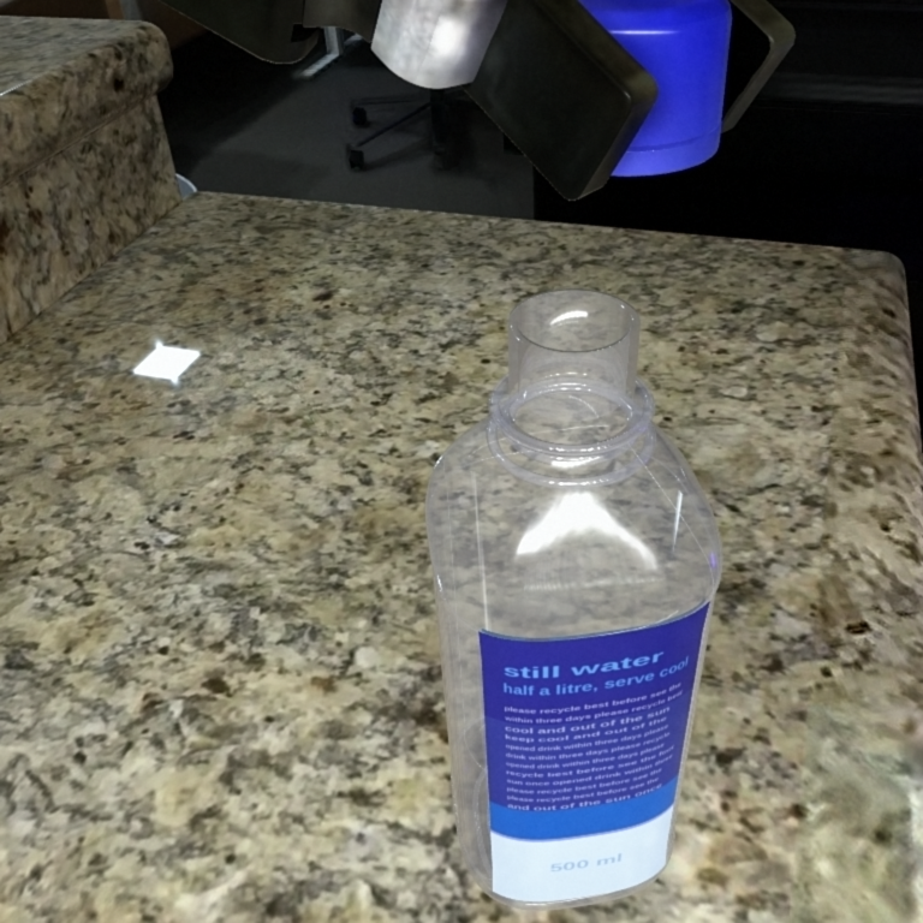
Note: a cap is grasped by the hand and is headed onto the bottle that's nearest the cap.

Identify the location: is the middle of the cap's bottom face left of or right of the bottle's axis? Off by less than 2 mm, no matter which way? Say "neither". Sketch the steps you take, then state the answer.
Bottom at (625, 143), bottle at (573, 320)
Gap along the axis ≈ 33.5 mm
Pushed straight on, it lands at (614, 317)
Its miss has a component of 40.8 px right
Scale that way ≈ 5.27 px/mm
Offset = 40.8 / 5.27 = 7.7 mm
Answer: Right

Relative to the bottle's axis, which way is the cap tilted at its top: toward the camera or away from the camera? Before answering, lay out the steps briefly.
Bottom at (625, 143)
20 mm back along its center line: (633, 16)
If it were straight, that would be at (633, 17)
The difference has a component of 1.0 px away from the camera
At about 1.69 px/mm, that's 1.0 / 1.69 = 0.6 mm
Its top leans asin(0.6 / 20) = 2° that way, so its bottom points toward the camera
Answer: Away

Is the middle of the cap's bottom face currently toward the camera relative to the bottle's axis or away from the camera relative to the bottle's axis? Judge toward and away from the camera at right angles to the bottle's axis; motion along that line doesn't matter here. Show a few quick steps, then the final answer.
Bottom at (625, 143), bottle at (573, 320)
Gap along the axis ≈ 33.5 mm
Pushed straight on, it lands at (614, 317)
Its miss has a component of 4.6 px away from the camera
Scale that way ≈ 2.67 px/mm
Offset = 4.6 / 2.67 = 1.7 mm
Answer: Away

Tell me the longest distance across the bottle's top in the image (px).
133 px

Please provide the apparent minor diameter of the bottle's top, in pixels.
68 px

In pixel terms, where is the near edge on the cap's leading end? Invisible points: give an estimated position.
(625, 177)

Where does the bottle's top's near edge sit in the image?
(570, 356)

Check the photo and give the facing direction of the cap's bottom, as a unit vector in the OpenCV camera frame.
[0.04, 0.80, 0.60]

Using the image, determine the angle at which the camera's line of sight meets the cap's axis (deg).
71°

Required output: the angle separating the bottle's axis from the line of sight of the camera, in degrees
60°

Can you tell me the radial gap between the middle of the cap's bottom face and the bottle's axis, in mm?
7.9 mm
